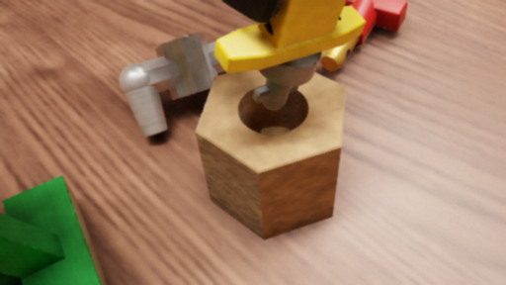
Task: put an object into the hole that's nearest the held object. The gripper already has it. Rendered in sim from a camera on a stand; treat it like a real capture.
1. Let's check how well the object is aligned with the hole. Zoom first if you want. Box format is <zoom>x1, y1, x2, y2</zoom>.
<zoom>190, 0, 400, 210</zoom>
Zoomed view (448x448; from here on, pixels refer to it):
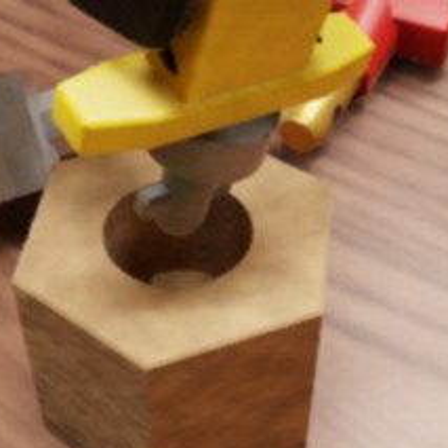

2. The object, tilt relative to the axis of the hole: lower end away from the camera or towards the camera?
away

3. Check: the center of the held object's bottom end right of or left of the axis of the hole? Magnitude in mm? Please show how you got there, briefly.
Lower end at (174,222), hole at (177,230)
Gap along the axis ≈ 3.2 mm
Pushed straight in, it lands at (175,237)
Its miss has a component of 2.1 px left
Scale that way ≈ 6.45 px/mm
Offset = 2.1 / 6.45 = 0.3 mm
Answer: left, 0.3 mm

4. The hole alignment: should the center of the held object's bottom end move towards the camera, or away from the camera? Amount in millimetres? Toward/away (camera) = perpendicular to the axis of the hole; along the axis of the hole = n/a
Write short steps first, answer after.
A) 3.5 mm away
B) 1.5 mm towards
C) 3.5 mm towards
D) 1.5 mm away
Lower end at (174,222), hole at (177,230)
Gap along the axis ≈ 3.2 mm
Pushed straight in, it lands at (175,237)
Its miss has a component of 6.9 px towards the camera
Scale that way ≈ 4.61 px/mm
Offset = 6.9 / 4.61 = 1.5 mm
Answer: D

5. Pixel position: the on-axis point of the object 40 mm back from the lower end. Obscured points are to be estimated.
(244,6)

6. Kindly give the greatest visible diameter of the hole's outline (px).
151 px

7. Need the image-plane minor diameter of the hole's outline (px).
107 px

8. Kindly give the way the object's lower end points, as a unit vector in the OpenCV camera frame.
[-0.18, 0.58, 0.79]

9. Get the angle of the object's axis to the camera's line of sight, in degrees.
43 degrees

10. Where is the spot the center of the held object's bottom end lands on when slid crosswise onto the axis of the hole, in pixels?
(176,215)
